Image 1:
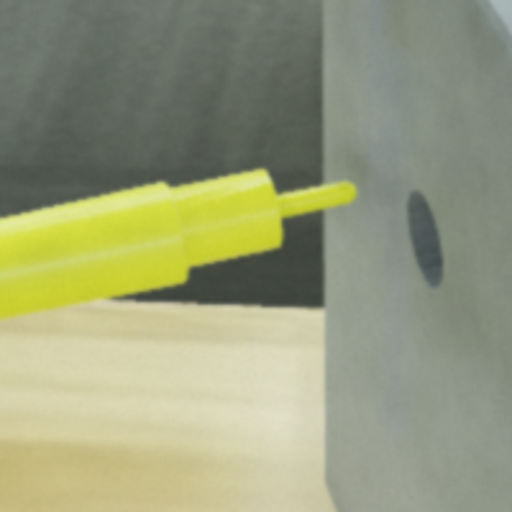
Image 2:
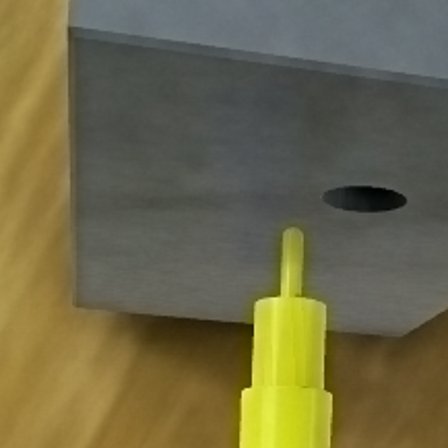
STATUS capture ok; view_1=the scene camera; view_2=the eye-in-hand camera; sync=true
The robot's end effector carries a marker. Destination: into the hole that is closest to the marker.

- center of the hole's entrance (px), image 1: [424, 239]
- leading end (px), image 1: [356, 190]
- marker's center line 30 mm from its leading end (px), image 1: [83, 248]
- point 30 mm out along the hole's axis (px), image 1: [147, 304]
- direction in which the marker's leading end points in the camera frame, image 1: [0.96, -0.22, 0.19]
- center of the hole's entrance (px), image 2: [364, 199]
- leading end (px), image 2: [293, 227]
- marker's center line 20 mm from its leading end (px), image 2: [287, 390]
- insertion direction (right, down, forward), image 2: [0.05, -0.99, 0.12]
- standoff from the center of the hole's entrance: 4.7 mm
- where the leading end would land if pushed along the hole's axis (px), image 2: [295, 190]
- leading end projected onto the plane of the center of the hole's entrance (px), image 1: [397, 180]
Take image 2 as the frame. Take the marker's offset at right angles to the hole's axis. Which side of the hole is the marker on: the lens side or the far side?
the lens side
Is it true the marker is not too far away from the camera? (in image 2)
Yes
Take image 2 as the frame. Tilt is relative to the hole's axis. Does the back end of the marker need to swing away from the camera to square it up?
Yes
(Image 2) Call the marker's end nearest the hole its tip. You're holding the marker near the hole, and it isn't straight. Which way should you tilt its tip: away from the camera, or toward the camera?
toward
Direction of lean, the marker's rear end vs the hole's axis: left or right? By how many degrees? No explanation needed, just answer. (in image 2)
right, 1°
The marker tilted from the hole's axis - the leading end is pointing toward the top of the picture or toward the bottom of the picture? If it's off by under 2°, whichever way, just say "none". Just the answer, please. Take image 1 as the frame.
none
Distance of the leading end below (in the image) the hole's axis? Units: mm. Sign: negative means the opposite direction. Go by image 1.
-6.7
